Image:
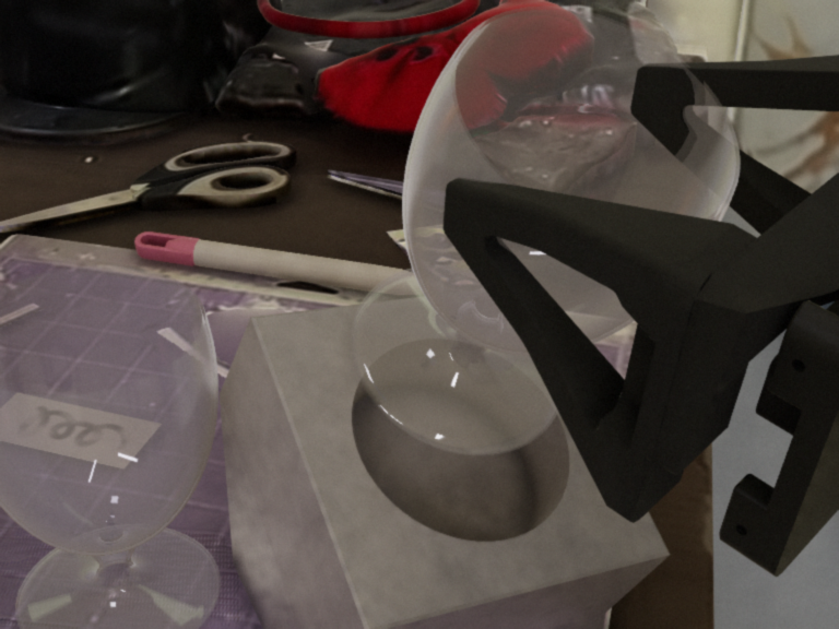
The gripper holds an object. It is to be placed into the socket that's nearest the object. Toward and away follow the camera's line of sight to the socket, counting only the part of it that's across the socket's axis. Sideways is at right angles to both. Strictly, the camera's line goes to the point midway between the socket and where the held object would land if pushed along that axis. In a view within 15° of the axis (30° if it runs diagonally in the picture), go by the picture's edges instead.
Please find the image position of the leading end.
(459, 357)
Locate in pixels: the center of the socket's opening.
(463, 434)
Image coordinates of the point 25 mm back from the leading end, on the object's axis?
(486, 310)
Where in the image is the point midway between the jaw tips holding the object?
(548, 141)
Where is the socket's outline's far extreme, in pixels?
(510, 362)
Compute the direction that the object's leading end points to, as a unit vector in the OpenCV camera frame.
[-0.29, 0.56, 0.78]
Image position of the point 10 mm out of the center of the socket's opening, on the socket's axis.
(475, 417)
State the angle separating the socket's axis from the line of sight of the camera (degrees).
38
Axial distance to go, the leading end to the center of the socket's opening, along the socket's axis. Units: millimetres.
7 mm
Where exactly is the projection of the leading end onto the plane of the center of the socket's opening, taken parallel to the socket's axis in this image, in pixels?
(451, 369)
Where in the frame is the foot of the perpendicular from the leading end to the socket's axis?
(471, 423)
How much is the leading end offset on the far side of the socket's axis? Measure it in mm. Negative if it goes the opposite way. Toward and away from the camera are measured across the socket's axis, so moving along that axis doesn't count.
+18
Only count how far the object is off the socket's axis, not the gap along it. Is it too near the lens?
No
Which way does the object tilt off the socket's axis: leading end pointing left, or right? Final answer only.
right
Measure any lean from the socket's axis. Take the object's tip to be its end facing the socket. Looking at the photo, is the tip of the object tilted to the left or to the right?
To the right.
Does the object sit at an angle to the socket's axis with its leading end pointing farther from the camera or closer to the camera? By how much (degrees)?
3 degrees farther
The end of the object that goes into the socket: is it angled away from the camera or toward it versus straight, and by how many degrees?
Away from the camera, 3°
